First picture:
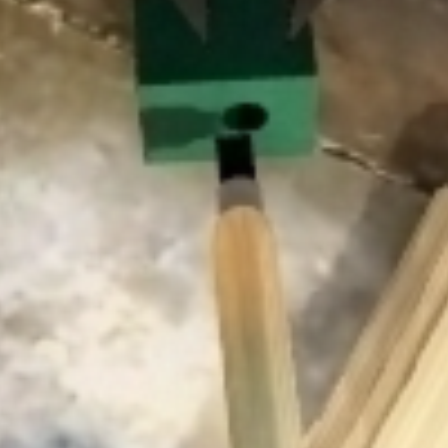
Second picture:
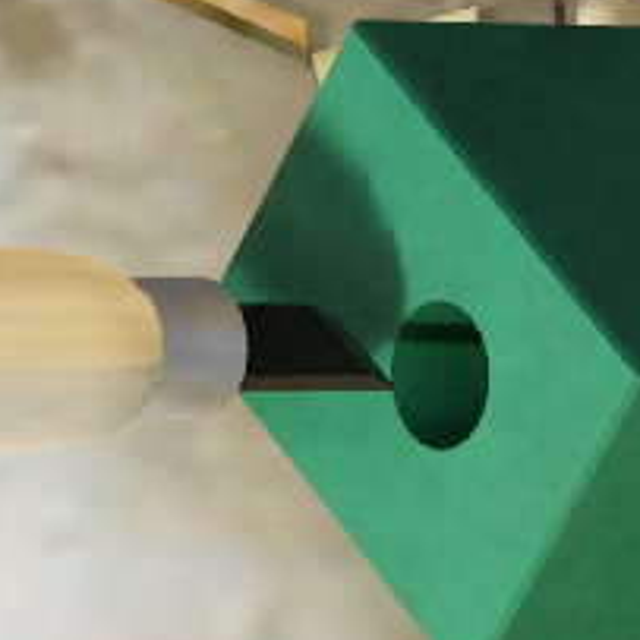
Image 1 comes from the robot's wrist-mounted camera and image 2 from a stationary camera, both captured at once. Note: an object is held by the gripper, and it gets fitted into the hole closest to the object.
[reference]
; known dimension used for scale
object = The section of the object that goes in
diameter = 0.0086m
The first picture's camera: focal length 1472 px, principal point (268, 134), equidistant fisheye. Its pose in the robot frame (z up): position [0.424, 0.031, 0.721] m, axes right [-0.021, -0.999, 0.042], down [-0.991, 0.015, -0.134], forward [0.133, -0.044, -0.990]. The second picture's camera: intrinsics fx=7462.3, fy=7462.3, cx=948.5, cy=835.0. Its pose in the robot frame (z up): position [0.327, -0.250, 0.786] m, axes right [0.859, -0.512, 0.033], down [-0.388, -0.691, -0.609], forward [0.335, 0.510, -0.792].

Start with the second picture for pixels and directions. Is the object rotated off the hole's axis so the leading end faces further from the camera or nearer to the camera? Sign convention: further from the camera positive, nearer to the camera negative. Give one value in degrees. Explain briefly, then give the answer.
If it were straight, the object would be seen about 50° from end-on
It's seen about 48° from end-on
Its rear end leans 50 - 48 = 2° nearer to the camera, so its leading end points further from the camera
=> 2
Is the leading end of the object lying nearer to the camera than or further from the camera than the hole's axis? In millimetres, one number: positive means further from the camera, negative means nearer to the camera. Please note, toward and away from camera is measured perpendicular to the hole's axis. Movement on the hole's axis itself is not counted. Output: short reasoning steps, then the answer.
The second picture: leading end at (370, 350), hole at (440, 375)
The first picture: leading end at (232, 134), hole at (244, 117)
Let g be the gap along the axis, d the offset away from the second picture's camera, and s the offset downward in the second picture
s ≈ -1.6 mm
In the second picture it looks 4.3 mm out along the axis: 0.76 g + 0.65 d = 4.3
In the first picture it looks -2.6 mm across the axis (right is positive): -0.79 d + 0.62 s = -2.6
Solving: g = 3.9 mm, d = 2.0 mm
=> 2.0
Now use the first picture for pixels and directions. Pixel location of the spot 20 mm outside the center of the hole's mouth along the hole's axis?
(251, 201)
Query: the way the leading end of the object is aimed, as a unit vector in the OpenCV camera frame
[-0.10, -0.77, 0.63]
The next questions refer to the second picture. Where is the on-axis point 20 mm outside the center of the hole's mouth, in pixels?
(188, 380)
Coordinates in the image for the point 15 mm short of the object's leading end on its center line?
(186, 352)
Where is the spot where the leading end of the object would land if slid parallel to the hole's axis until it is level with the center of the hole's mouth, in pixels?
(418, 350)
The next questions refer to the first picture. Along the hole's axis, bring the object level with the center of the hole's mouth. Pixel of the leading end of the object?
(231, 118)
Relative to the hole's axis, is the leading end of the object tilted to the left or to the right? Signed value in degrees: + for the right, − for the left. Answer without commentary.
-1
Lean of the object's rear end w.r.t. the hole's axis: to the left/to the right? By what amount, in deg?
right, 1°
